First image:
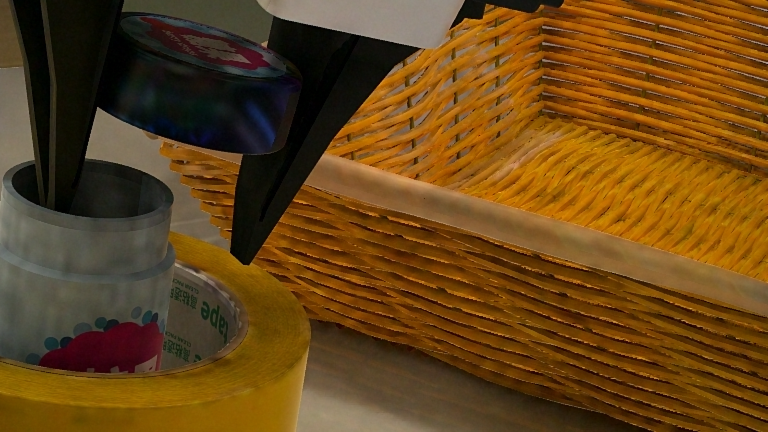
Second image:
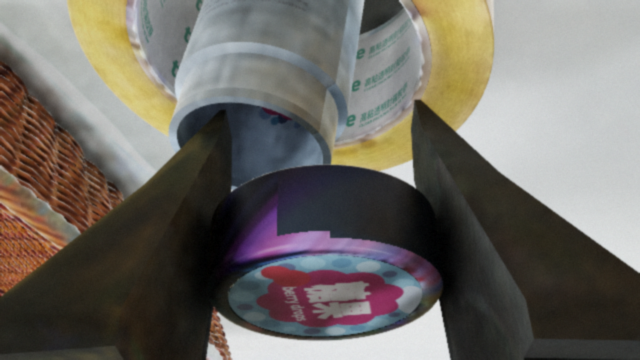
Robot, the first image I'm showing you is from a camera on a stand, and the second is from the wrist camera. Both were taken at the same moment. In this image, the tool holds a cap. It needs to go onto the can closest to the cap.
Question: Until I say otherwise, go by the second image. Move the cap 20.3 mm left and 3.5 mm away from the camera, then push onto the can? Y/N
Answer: No. Tilt the cap's tail end 9° left and 3° away from the camera, pivoting on its leading end. Then make that move, and guide it straight on.
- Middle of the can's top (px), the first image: (88, 188)
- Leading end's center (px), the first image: (183, 115)
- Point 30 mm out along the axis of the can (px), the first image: (103, 67)
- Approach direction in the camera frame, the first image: [-0.16, 0.92, 0.36]
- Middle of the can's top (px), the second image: (249, 151)
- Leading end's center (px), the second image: (323, 228)
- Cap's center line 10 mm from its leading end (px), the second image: (324, 269)
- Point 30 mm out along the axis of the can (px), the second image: (222, 262)
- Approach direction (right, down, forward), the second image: [0.14, -0.83, 0.54]
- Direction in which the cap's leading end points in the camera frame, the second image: [-0.02, -0.82, 0.57]
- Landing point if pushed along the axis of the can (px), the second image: (334, 160)
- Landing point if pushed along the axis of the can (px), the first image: (173, 190)
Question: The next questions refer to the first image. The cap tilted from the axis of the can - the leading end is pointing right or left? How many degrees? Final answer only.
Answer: 8° left
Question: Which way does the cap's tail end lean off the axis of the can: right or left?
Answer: Right
